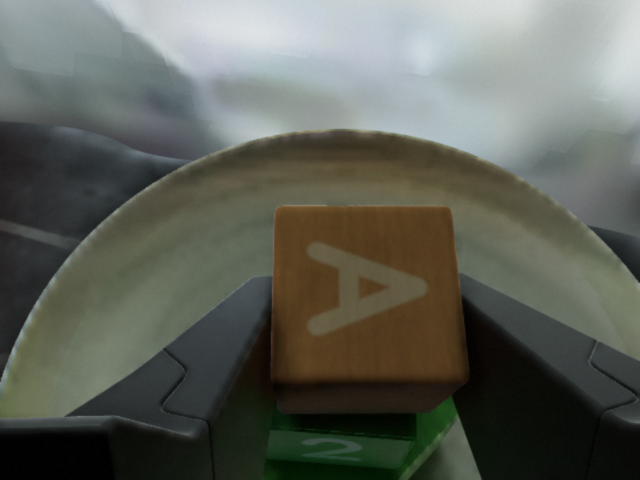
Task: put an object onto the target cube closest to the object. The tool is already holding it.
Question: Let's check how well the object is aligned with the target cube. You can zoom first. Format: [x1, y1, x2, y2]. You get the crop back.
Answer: [180, 140, 520, 480]
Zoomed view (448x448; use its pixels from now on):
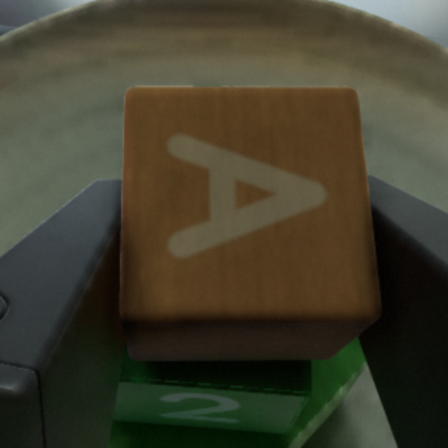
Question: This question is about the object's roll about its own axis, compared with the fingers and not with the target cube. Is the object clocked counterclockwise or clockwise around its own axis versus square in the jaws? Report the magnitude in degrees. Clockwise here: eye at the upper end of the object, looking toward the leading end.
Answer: clockwise, 1°
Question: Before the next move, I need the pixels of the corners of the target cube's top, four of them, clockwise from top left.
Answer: [117, 183], [311, 197], [312, 398], [91, 380]
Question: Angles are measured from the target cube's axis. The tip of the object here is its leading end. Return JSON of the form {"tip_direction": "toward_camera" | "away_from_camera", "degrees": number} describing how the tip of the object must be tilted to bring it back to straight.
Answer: {"tip_direction": "toward_camera", "degrees": 6}
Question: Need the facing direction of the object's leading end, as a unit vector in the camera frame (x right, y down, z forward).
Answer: [-0.03, 0.41, 0.91]
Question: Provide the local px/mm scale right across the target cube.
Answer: 6.7
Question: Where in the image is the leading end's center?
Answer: [228, 261]
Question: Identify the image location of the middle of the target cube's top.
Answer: [208, 283]
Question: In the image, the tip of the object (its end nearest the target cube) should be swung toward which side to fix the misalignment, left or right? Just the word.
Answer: right
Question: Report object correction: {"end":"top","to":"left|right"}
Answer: {"end":"top","to":"left"}
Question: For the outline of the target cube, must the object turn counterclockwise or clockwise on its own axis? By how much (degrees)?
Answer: clockwise, 5°
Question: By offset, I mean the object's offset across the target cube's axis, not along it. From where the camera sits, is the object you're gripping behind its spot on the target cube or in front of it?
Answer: Behind
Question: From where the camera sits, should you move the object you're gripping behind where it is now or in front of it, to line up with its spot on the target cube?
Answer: In front
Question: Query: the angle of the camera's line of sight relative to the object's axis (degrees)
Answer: 16°
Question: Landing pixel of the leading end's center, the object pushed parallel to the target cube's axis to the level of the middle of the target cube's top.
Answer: [227, 267]
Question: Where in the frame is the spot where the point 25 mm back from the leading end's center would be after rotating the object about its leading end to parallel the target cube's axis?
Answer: [239, 184]
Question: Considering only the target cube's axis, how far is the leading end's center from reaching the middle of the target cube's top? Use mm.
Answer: 2.7 mm
